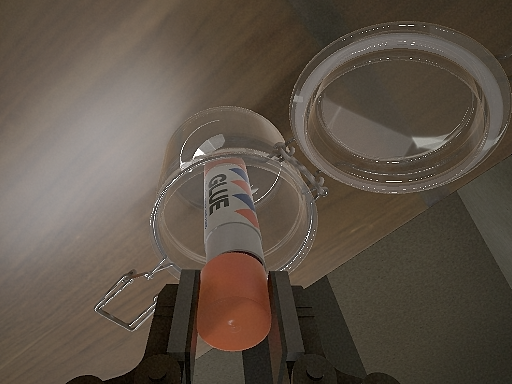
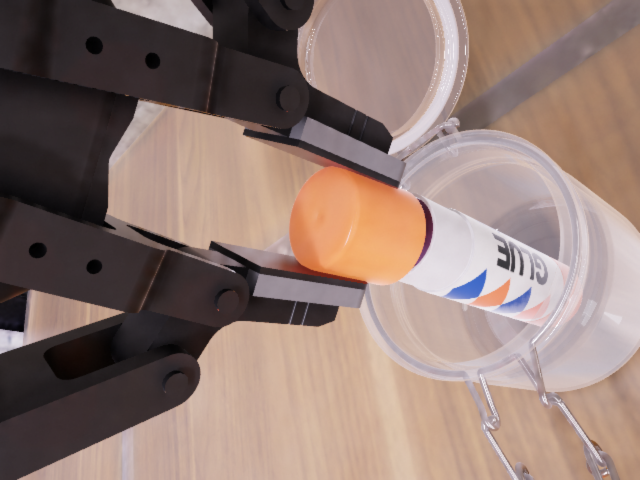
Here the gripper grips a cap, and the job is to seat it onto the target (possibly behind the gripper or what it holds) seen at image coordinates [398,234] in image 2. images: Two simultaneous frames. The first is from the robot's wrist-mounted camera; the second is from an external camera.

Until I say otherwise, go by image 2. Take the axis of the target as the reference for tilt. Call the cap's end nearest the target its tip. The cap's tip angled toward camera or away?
toward

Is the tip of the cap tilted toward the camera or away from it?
toward

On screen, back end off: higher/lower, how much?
Lower, 4°

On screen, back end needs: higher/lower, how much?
Higher, 4°

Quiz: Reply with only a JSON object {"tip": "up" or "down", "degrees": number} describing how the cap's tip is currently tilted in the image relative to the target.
{"tip": "up", "degrees": 4}

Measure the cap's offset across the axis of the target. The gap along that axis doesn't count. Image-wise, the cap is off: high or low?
Low

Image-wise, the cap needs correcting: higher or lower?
Higher

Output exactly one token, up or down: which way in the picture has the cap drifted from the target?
down
